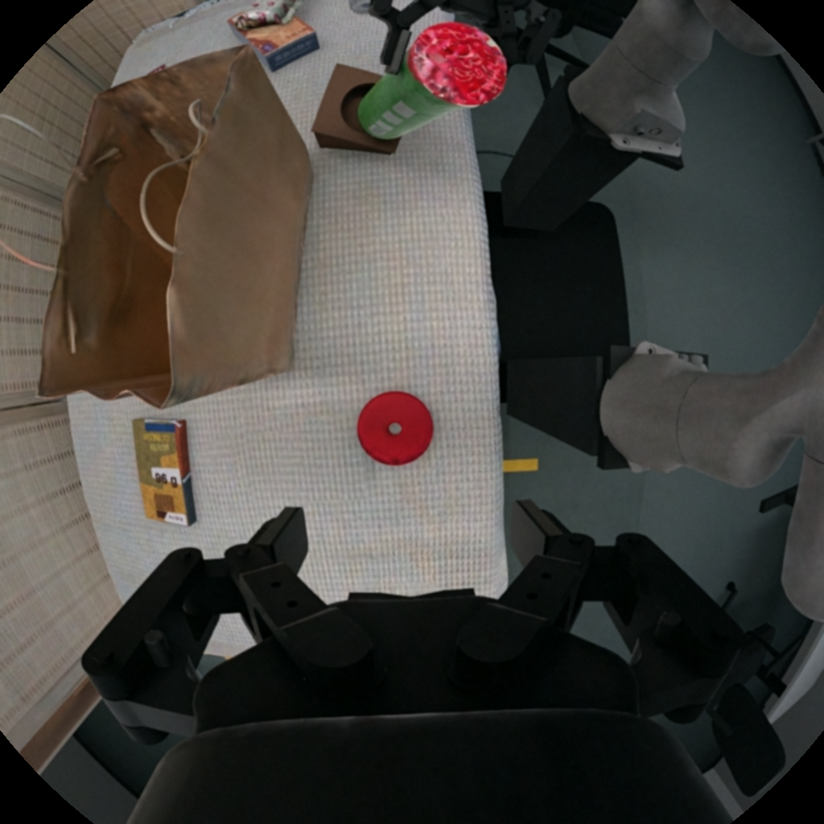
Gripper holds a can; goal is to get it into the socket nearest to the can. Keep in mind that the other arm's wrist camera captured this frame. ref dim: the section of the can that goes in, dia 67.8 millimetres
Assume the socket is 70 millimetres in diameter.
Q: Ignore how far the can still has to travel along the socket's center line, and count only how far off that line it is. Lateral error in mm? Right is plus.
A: 17.0 mm

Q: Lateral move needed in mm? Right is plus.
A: -17.0 mm

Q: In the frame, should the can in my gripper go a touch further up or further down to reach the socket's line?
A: up

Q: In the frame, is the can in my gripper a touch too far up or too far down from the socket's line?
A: down

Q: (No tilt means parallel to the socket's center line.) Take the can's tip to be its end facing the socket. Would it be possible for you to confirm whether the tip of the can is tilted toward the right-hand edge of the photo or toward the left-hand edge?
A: It is tilted toward the left-hand edge.

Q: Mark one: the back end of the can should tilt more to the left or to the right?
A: left

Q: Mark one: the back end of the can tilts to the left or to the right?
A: right

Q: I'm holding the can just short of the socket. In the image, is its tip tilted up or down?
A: Down
